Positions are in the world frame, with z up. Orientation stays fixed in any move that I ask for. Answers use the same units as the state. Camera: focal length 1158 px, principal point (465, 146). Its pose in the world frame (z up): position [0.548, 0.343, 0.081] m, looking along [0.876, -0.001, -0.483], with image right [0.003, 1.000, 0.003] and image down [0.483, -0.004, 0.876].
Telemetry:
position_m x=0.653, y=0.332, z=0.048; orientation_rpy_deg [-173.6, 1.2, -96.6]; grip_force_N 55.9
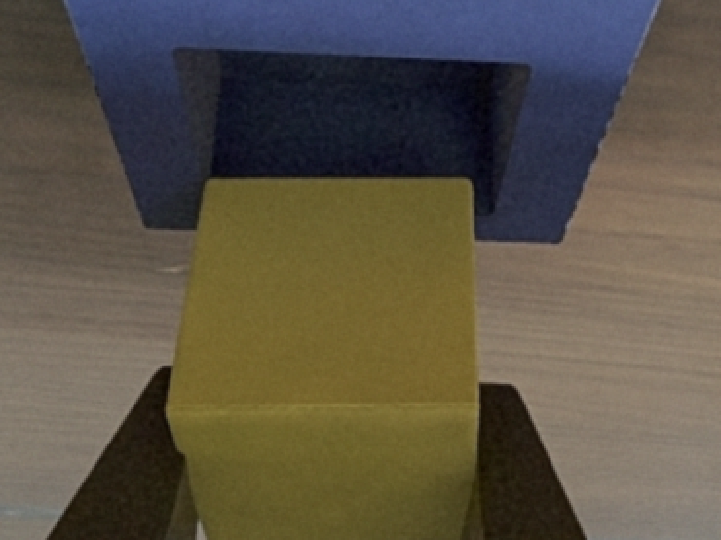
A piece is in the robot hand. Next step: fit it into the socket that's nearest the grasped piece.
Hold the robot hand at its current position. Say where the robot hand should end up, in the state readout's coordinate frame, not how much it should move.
x=0.653, y=0.332, z=0.048
